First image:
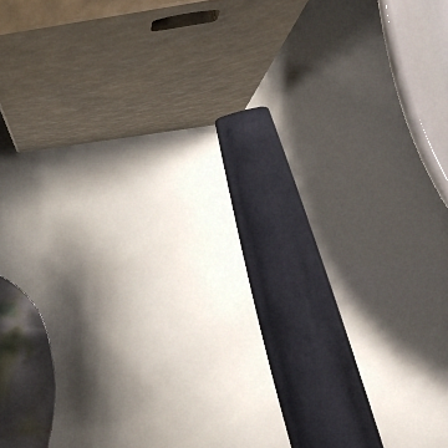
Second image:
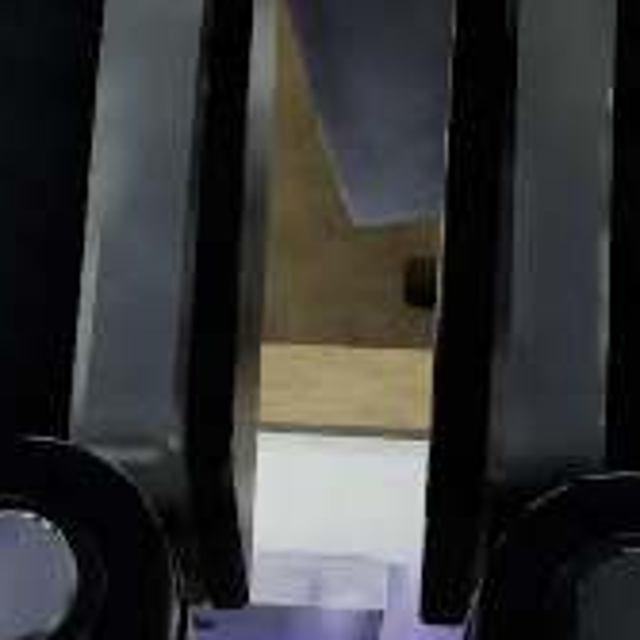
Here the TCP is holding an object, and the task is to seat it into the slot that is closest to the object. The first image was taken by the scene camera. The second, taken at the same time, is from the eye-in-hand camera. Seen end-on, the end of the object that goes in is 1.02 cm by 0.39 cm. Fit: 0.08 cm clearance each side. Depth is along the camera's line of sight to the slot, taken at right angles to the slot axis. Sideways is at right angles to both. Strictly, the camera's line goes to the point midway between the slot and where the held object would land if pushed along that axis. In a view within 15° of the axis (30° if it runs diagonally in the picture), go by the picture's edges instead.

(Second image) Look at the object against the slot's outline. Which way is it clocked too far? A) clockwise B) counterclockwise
B
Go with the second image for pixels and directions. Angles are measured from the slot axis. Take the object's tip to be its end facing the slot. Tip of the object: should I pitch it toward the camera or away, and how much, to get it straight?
Toward, 11°
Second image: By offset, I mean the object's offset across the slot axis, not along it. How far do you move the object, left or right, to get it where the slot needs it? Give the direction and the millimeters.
6.6 mm right
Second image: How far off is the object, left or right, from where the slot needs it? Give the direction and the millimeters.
6.6 mm left
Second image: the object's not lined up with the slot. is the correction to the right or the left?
to the right
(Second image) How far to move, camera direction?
0.8 mm toward the camera.
